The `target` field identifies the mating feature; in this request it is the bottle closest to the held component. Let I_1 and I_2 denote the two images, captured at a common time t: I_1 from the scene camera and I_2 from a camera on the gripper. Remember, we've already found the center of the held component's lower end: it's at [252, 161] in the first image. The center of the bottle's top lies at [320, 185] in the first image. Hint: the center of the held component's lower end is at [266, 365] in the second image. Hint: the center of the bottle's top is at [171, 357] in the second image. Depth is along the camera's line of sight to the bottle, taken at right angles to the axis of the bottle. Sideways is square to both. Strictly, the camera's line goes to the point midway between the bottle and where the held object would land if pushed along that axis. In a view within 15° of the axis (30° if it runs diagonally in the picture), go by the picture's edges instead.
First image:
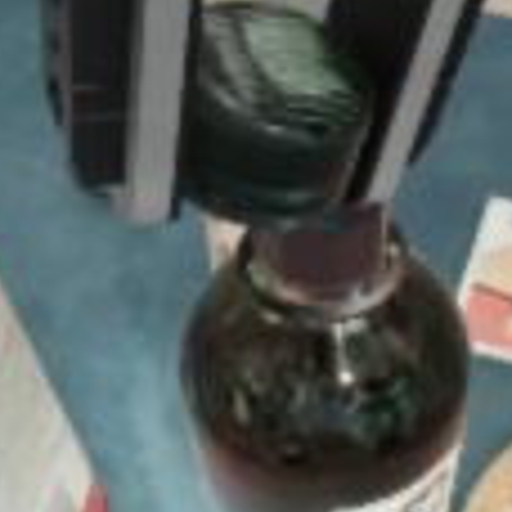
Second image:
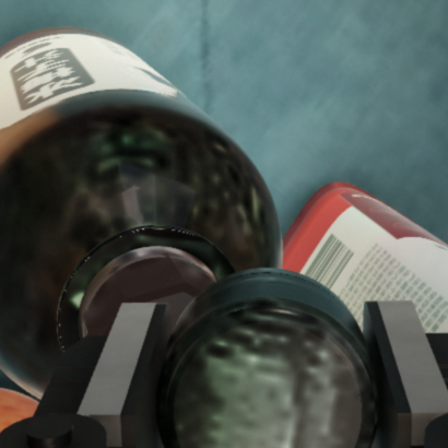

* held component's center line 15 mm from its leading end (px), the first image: [273, 79]
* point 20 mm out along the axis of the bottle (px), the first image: [317, 85]
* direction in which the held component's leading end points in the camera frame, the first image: [-0.32, 0.56, 0.76]
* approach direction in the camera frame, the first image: [-0.05, 0.56, 0.83]
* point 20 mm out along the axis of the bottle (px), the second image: [198, 415]
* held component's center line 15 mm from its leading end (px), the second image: [267, 402]
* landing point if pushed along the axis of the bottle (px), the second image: [247, 336]
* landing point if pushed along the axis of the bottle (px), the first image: [258, 214]
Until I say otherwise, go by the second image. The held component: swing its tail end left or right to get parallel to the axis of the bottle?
right
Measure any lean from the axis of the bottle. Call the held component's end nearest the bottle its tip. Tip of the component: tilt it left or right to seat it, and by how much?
Left by 11.2°
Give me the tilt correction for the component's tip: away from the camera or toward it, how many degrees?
Toward the camera, 11.9°
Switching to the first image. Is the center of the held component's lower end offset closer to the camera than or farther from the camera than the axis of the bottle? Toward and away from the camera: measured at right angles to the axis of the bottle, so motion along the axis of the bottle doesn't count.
closer
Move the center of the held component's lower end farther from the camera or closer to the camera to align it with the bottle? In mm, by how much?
farther, 6 mm
